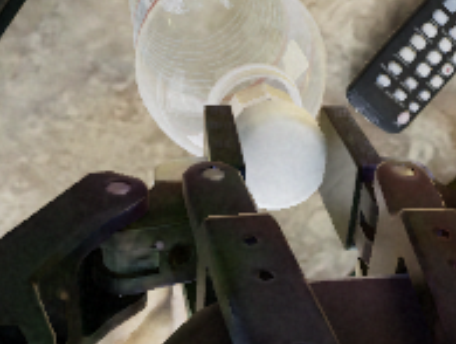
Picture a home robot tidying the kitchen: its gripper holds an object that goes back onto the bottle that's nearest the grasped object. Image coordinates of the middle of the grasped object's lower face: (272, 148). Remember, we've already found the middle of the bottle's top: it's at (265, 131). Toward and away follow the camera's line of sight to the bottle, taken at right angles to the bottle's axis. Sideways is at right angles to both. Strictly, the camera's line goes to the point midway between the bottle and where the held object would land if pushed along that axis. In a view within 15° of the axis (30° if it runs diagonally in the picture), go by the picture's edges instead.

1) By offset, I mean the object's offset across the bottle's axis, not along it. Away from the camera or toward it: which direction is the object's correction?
Toward the camera.
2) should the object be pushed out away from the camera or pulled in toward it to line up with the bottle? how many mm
pulled in toward the camera, 2 mm
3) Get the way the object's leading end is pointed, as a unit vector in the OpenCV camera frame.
[-0.02, -0.26, 0.97]
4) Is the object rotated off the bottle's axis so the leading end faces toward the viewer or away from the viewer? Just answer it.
Away
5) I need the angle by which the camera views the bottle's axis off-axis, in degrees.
28.9°
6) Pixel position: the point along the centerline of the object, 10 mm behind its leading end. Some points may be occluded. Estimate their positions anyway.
(278, 163)
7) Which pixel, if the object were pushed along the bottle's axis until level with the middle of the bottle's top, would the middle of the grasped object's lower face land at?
(267, 138)
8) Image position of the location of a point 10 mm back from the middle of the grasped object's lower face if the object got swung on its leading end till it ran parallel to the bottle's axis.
(281, 166)
